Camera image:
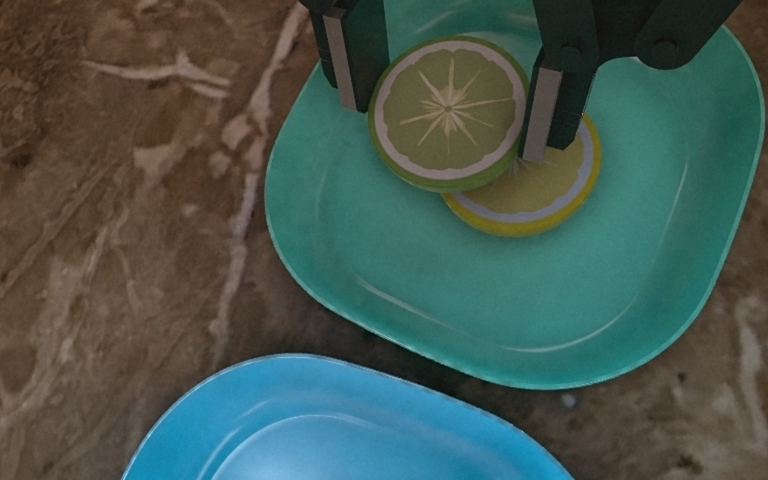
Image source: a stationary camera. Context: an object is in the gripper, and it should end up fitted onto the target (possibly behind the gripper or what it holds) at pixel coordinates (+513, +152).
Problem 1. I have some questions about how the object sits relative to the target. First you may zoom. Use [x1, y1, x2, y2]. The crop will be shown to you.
[290, 0, 730, 440]
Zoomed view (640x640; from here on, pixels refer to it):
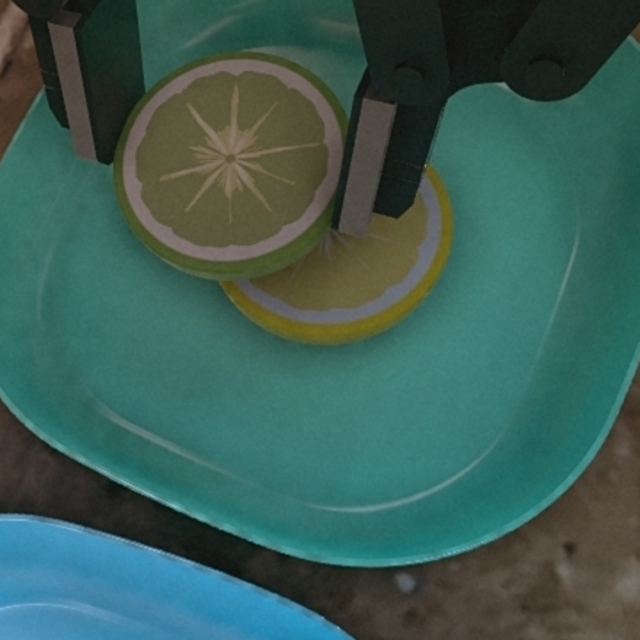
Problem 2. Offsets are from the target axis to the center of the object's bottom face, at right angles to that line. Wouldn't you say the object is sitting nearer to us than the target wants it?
No
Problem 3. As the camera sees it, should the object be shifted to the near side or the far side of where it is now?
the near side
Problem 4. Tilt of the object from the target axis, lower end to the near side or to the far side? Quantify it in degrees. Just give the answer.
Far side, 6 deg
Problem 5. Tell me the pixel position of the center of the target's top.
[325, 221]
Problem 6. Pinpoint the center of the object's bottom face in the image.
[234, 175]
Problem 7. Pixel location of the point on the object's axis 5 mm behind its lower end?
[231, 164]
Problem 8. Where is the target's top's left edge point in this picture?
[204, 235]
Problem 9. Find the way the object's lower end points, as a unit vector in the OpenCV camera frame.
[0.22, 0.25, 0.94]
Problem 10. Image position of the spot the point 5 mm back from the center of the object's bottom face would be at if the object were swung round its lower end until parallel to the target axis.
[232, 162]
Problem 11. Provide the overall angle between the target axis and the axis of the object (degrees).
6 deg
